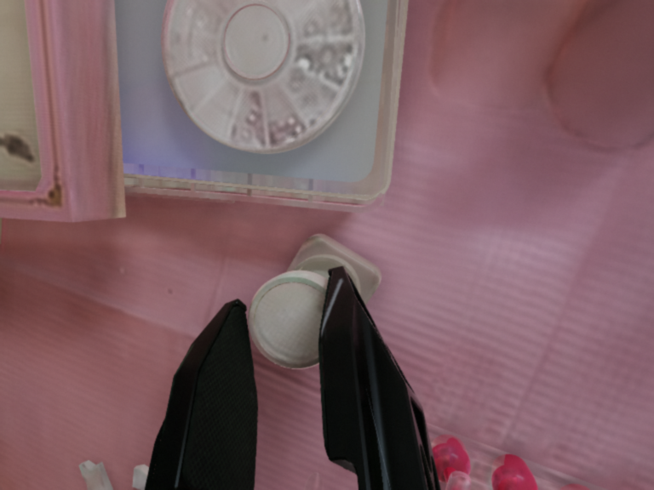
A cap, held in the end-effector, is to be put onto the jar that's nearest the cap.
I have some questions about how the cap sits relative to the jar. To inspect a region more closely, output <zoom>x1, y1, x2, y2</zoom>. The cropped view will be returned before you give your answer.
<zoom>210, 190, 380, 360</zoom>
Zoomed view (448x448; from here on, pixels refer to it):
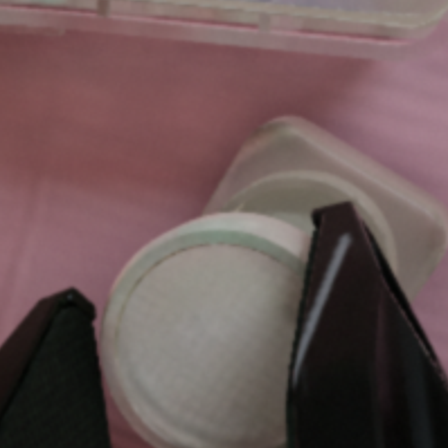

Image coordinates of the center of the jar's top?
[292, 271]

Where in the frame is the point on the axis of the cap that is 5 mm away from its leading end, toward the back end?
[225, 347]

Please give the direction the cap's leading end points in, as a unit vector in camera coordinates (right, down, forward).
[0.21, -0.13, 0.97]

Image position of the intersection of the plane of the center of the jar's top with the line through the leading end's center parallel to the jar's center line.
[259, 309]

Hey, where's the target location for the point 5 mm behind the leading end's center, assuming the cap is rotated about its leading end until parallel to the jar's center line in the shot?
[224, 348]

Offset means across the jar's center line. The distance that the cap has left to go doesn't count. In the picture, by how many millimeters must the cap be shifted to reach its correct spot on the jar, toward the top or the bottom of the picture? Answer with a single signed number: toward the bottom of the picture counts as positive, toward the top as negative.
-5.5 mm

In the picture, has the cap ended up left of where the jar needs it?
Yes

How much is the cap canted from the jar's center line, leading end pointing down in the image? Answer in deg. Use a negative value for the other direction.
1.0
